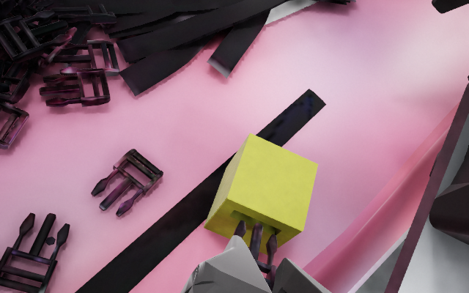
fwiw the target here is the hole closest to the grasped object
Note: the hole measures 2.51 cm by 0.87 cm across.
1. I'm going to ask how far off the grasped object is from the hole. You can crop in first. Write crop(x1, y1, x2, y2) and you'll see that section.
crop(210, 183, 320, 293)
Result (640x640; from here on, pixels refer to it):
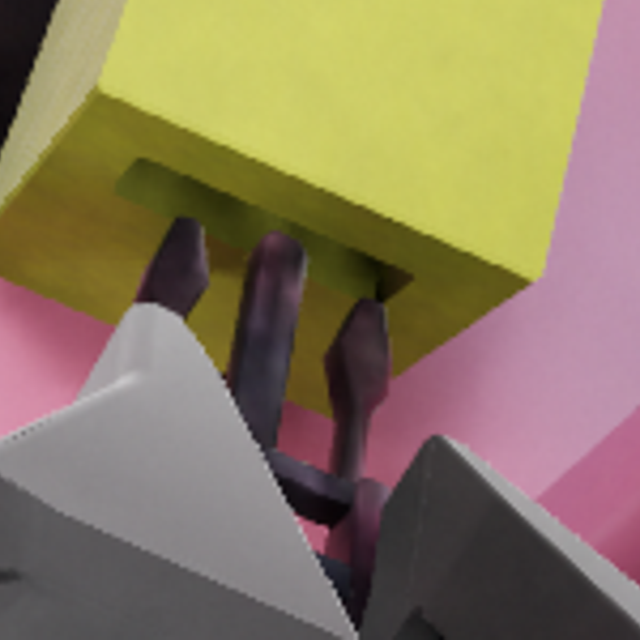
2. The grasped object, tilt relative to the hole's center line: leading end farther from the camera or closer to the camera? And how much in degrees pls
16 deg farther
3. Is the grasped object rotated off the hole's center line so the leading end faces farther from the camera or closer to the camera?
Farther
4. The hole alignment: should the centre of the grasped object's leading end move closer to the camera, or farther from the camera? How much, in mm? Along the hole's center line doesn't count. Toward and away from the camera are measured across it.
1.6 mm farther
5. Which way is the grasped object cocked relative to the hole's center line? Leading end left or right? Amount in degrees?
4 deg left
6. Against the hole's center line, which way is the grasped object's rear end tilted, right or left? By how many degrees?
4 deg right
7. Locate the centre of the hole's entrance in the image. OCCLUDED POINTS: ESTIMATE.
(261, 233)
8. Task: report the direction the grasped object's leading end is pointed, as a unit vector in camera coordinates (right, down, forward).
[0.18, -0.61, 0.77]
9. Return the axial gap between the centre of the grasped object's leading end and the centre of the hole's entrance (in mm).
1.2
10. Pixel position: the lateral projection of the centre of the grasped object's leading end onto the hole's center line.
(257, 246)
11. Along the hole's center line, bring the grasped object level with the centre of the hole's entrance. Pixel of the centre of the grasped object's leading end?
(284, 232)
